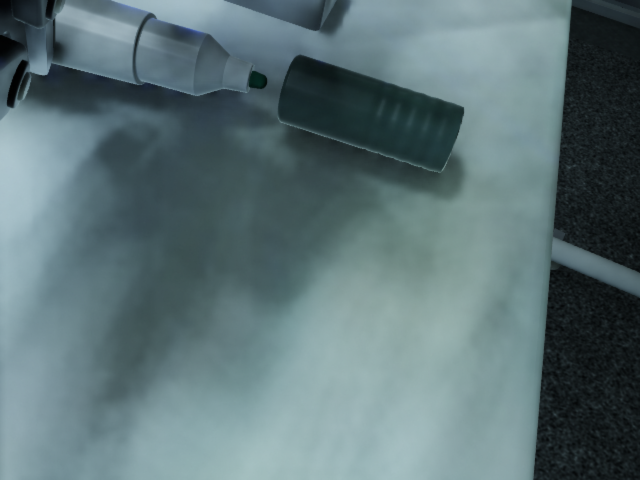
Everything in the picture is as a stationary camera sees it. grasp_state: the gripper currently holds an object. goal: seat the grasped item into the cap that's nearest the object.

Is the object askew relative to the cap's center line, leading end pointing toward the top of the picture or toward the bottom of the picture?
up
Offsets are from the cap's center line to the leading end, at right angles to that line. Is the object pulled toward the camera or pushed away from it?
pulled
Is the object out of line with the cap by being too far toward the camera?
Yes
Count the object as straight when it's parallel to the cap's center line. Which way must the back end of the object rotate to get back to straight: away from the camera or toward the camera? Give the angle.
Away from the camera, 6.7°
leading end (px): (266, 83)
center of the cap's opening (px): (288, 88)
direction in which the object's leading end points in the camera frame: [0.97, 0.26, 0.04]
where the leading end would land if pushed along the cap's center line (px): (286, 89)
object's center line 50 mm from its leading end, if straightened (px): (80, 22)
